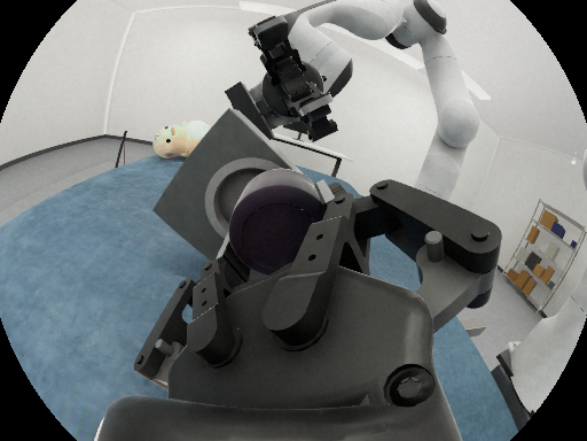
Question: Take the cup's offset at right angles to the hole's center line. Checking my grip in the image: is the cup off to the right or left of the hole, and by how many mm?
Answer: Right, 21.3 mm
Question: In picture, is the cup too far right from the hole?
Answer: Yes
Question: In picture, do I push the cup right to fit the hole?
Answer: No
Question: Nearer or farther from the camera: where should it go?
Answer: farther
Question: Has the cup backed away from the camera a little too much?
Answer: No
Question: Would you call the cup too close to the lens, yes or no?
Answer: Yes
